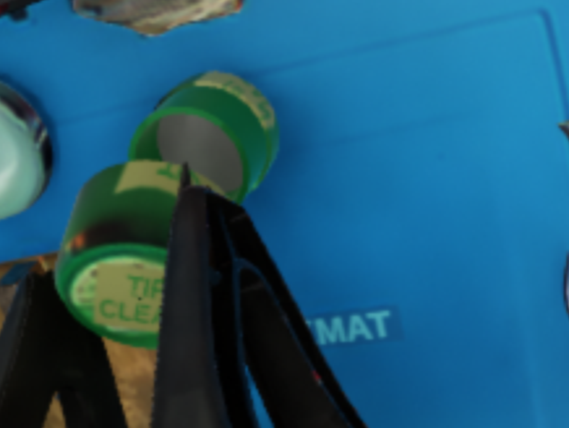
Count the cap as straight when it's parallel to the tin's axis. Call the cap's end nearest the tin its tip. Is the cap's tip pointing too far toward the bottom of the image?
No
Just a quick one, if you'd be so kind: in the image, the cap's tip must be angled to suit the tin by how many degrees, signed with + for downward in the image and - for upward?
+16°
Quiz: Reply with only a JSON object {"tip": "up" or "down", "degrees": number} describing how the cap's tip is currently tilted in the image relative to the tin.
{"tip": "up", "degrees": 16}
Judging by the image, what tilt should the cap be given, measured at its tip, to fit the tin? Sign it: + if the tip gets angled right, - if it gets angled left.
11°
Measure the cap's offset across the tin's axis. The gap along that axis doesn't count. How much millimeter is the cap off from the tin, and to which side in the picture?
3.6 mm to the right
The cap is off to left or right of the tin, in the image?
Right
